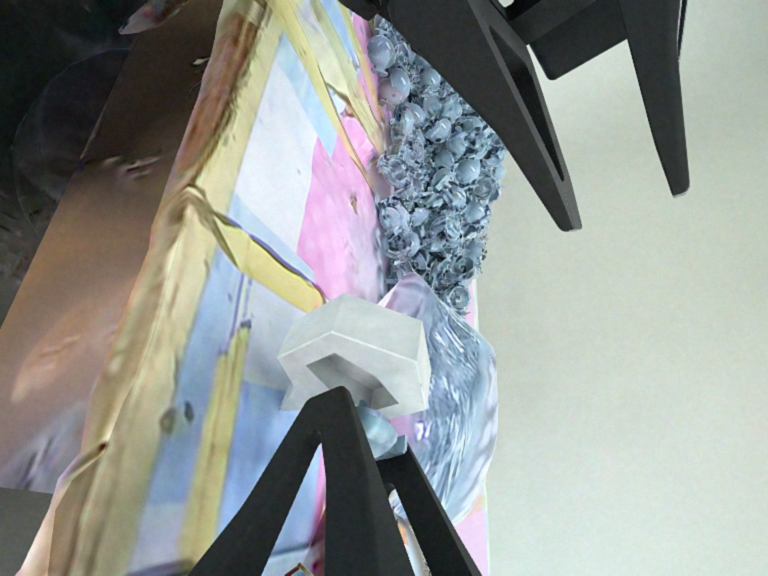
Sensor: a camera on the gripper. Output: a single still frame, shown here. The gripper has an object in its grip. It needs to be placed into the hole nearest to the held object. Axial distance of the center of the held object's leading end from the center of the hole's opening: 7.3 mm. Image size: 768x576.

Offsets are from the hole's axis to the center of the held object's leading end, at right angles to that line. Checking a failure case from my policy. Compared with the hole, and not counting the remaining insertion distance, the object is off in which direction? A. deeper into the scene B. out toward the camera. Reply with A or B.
B
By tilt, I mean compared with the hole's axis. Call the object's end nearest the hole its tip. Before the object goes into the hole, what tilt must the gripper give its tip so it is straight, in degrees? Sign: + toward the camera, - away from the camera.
+2.1°
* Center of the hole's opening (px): (353, 384)
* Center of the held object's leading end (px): (363, 402)
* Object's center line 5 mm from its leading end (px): (361, 415)
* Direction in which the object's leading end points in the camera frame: [0.08, -0.67, 0.74]
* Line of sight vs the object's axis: 59.3°
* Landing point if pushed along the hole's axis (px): (367, 384)
